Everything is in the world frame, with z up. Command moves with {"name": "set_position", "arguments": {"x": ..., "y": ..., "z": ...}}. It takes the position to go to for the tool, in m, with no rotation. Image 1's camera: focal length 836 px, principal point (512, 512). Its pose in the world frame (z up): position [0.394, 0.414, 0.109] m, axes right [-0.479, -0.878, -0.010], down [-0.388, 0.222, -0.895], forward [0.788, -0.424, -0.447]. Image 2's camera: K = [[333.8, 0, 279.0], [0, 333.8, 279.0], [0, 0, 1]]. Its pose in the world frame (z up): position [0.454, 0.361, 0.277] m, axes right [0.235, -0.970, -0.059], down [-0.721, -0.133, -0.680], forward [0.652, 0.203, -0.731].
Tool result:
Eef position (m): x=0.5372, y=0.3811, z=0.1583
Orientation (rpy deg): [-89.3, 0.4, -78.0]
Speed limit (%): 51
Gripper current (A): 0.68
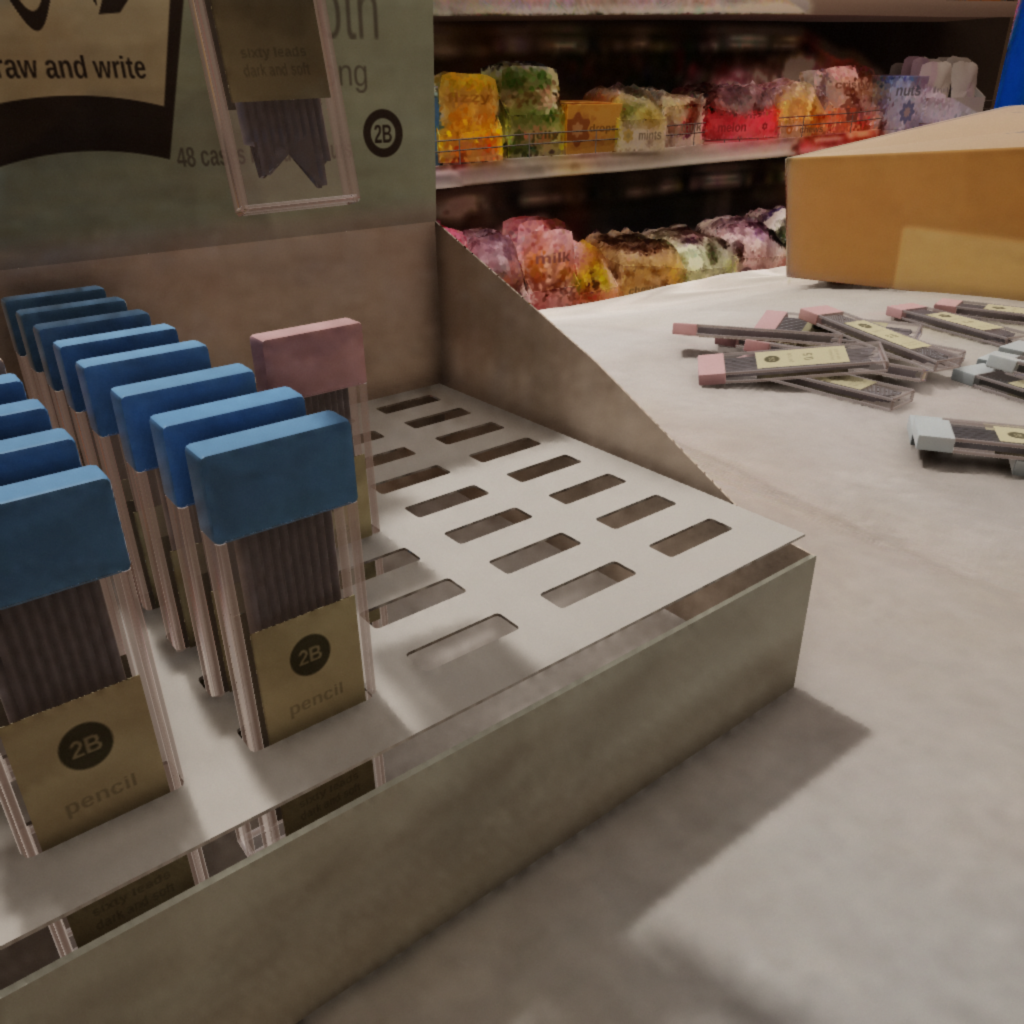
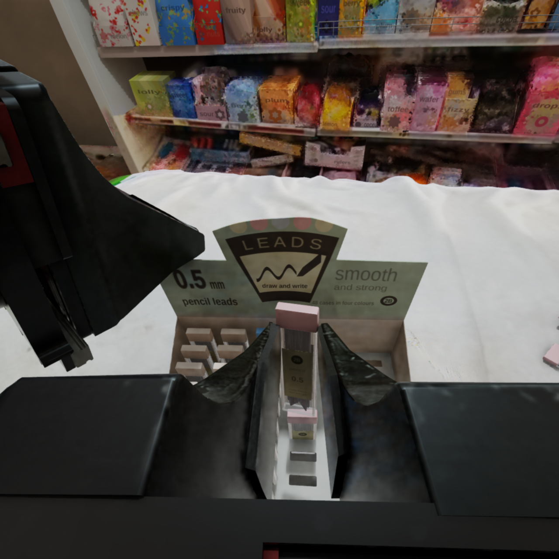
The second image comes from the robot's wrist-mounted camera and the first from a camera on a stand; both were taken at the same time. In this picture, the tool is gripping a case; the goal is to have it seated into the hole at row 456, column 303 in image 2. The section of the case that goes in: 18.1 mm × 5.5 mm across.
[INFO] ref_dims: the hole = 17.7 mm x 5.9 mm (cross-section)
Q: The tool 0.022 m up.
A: {"name": "set_position", "arguments": {"x": 0.5372, "y": 0.3811, "z": 0.1803}}

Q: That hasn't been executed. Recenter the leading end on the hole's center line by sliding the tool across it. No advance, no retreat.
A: {"name": "set_position", "arguments": {"x": 0.5301, "y": 0.3779, "z": 0.1583}}
